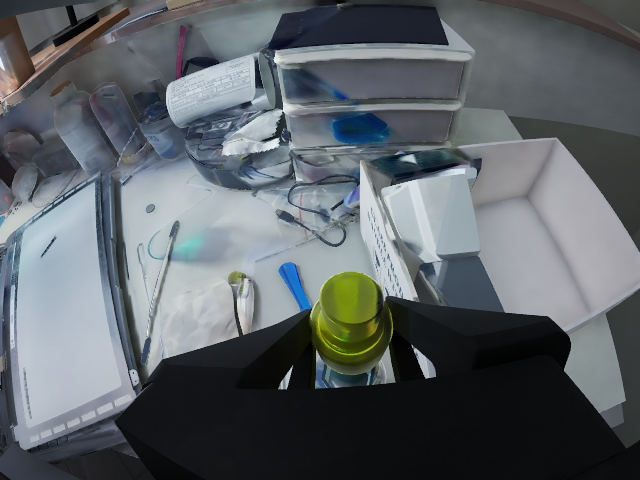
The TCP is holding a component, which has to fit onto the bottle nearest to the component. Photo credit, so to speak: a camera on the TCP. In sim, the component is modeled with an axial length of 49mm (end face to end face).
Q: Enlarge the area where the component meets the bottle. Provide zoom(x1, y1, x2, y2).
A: zoom(260, 260, 420, 420)
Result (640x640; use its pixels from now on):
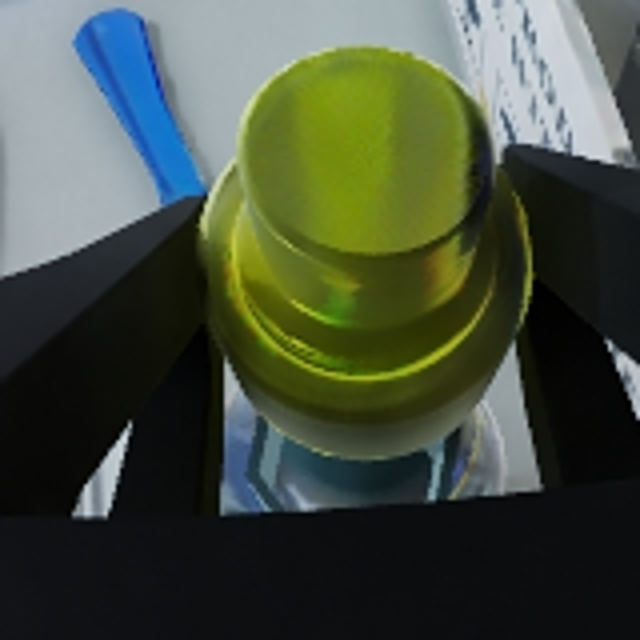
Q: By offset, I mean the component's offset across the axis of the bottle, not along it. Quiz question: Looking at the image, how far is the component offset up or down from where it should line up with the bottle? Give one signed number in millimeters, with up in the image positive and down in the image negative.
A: +11.2 mm
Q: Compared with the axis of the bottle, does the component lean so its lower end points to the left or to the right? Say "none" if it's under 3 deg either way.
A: none
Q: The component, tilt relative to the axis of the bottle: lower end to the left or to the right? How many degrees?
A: 0 deg
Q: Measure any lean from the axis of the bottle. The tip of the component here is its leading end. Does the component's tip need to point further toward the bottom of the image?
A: Yes
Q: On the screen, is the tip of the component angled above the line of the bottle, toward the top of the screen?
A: Yes
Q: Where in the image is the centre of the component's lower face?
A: [362, 320]
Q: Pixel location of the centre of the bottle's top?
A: [354, 453]
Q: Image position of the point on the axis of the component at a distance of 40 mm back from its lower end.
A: [365, 195]
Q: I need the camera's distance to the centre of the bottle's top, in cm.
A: 14.0 cm
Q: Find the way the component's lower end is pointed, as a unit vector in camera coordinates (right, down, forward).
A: [0.08, 0.52, 0.85]
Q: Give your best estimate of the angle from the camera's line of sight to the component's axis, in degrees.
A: 13 deg
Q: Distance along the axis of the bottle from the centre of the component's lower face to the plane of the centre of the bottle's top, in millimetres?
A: Unclear when looking along the axis: probably 10 to 25 mm. A side view would help.
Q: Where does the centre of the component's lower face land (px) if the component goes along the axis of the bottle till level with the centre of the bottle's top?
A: [361, 354]
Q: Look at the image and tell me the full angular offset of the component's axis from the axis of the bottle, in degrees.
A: 2 deg
